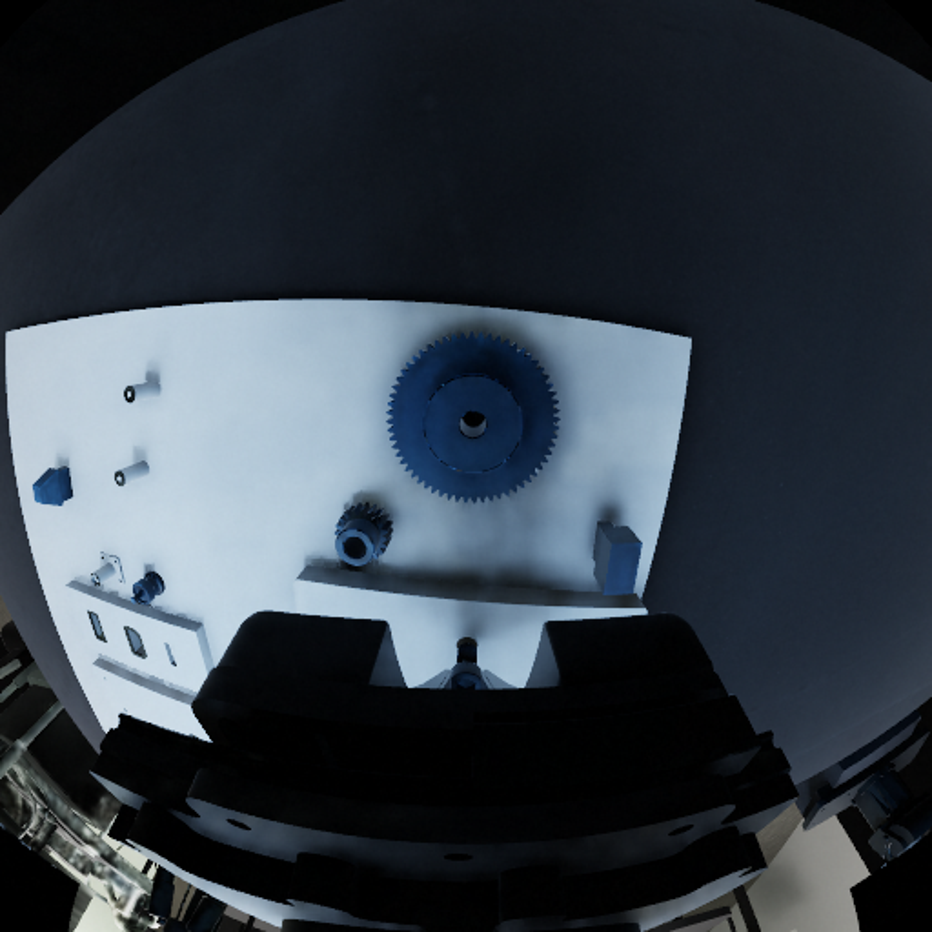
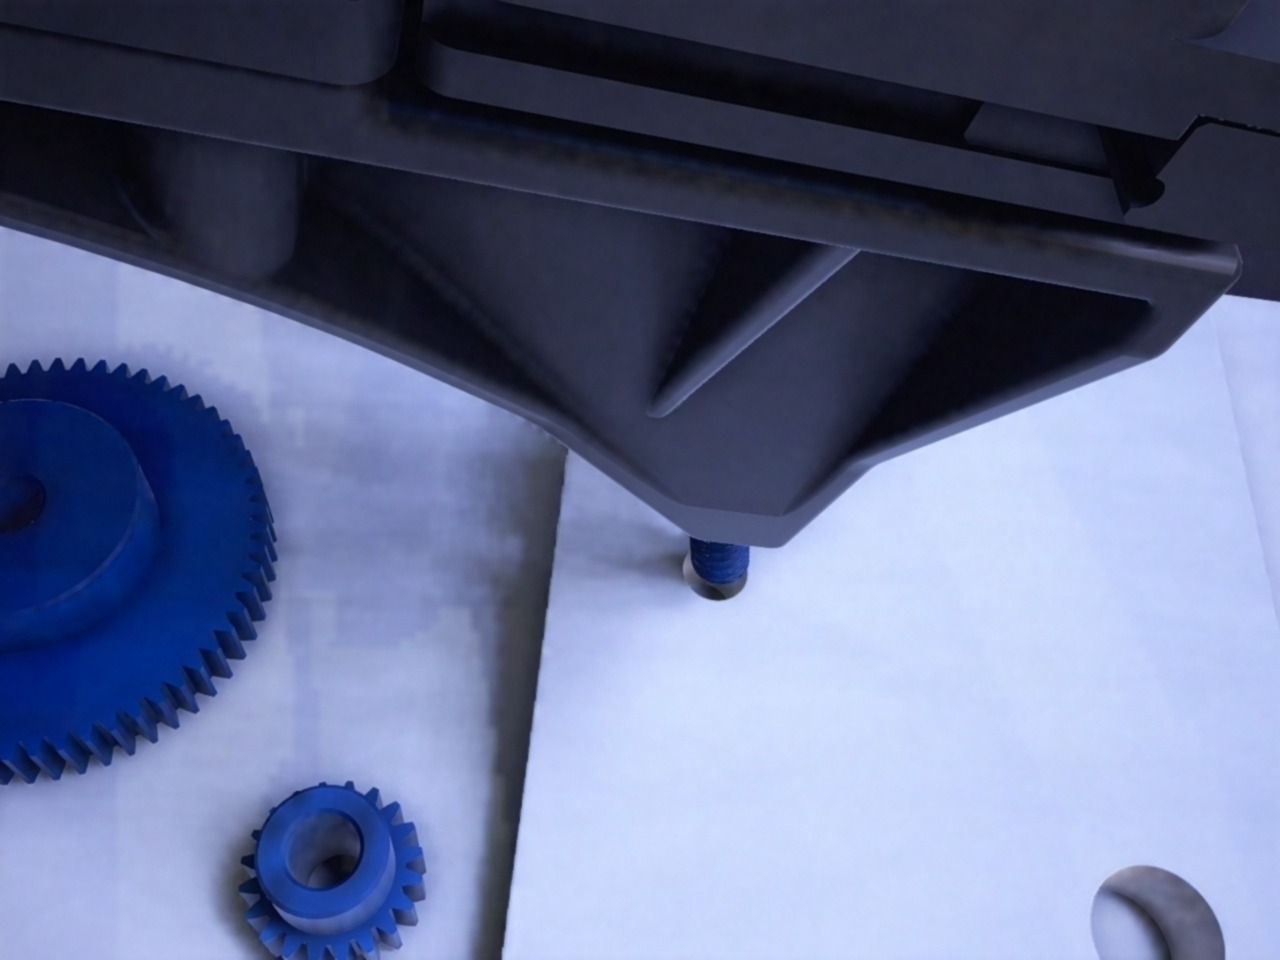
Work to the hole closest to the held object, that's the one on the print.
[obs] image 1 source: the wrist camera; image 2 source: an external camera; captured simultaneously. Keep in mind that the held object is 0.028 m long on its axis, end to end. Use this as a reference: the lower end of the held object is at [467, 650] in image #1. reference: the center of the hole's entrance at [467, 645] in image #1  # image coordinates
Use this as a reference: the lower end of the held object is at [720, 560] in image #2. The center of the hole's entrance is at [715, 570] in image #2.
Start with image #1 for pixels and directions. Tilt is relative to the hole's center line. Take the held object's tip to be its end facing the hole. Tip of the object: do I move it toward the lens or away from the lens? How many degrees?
Toward the lens, 10°
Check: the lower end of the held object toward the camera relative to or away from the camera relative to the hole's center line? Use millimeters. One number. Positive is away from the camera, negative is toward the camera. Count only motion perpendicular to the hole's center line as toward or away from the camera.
0.2
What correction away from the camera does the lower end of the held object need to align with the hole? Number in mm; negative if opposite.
-0.2
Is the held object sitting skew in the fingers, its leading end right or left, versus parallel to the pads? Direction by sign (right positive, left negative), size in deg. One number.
1
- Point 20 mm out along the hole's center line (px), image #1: [465, 676]
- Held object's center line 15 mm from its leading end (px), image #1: [466, 668]
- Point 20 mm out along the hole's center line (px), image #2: [740, 501]
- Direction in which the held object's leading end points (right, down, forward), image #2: [0.07, 0.51, 0.86]
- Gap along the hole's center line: 3.0 mm
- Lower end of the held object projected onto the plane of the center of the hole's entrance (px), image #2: [716, 569]
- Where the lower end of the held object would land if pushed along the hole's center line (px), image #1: [467, 645]
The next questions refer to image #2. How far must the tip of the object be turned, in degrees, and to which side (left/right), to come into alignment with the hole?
10 degrees, left
